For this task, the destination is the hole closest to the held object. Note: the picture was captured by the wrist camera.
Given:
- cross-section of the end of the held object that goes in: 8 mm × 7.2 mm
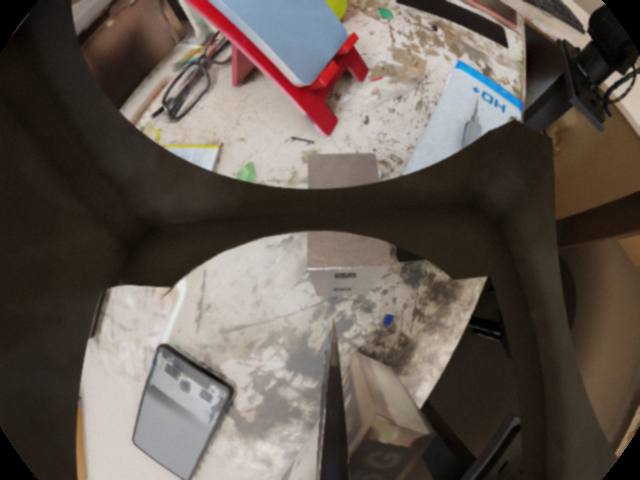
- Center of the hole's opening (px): (346, 275)
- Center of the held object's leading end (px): (330, 320)
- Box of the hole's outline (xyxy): [334, 272, 358, 278]
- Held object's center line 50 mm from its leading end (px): (332, 446)
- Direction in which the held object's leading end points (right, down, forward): [-0.01, -0.87, 0.50]
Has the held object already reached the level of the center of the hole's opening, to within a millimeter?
No
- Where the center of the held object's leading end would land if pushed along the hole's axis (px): (329, 276)
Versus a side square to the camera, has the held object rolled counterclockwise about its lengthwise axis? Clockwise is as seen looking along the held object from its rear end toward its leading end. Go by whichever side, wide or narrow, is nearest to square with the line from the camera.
No
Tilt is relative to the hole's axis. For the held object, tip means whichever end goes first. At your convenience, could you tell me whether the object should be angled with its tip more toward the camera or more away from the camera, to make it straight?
Toward
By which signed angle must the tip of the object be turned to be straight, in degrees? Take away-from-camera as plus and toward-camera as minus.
-8°
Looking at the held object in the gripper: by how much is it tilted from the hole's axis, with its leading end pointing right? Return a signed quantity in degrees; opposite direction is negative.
0
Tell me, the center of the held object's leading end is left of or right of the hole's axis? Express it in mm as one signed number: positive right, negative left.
-6.6
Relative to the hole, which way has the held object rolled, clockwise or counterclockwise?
Clockwise
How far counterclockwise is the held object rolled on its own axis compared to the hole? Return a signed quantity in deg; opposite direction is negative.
-16
